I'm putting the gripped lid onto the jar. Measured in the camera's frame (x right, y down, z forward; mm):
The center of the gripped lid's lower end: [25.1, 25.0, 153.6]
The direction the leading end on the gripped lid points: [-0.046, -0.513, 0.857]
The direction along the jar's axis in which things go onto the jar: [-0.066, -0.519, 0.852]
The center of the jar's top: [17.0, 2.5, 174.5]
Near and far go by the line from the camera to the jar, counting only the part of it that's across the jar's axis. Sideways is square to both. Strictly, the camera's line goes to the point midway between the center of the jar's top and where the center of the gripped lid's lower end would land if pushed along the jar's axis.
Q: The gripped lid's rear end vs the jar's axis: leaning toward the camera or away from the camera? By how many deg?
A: Toward, 1°

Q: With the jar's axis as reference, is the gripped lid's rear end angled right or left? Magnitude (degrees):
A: Left, 1°

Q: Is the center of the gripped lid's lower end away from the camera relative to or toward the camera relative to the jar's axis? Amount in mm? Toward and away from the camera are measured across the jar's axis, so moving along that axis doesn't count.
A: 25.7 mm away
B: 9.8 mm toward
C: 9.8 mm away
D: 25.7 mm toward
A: C

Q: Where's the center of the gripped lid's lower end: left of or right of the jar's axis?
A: Right
